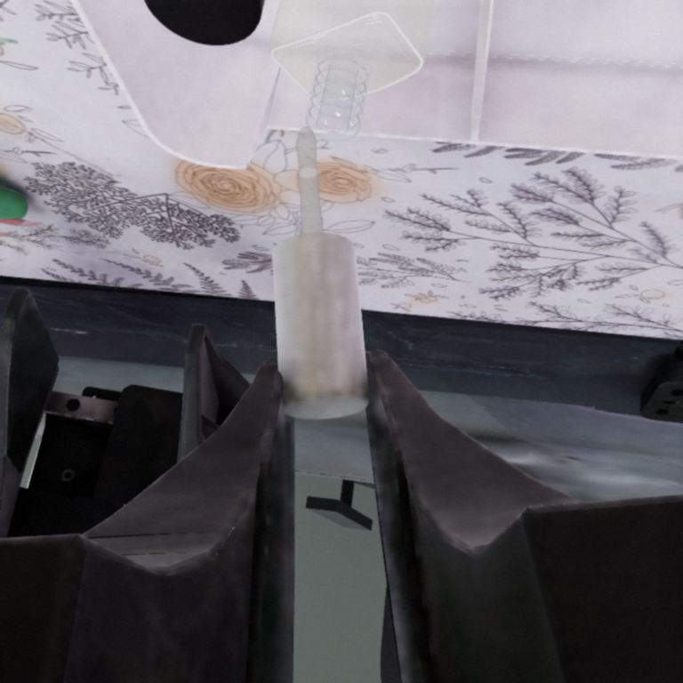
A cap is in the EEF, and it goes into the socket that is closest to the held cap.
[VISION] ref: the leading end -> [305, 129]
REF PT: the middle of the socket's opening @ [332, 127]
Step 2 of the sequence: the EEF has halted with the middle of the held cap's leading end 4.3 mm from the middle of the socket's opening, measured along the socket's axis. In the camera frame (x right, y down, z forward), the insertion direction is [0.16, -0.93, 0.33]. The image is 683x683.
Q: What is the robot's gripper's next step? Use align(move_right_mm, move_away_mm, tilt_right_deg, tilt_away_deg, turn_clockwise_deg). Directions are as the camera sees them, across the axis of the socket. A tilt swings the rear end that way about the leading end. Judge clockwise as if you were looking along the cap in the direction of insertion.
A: align(5.2, 3.5, -13, 3, 0)
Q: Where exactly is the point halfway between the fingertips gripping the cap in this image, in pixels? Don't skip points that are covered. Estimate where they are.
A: [320, 345]
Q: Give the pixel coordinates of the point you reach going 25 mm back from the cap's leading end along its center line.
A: [313, 241]
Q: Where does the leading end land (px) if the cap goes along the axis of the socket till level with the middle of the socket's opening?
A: [308, 111]
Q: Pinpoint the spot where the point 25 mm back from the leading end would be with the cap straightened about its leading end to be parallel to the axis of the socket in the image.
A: [281, 241]
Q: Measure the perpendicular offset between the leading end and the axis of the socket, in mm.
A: 6
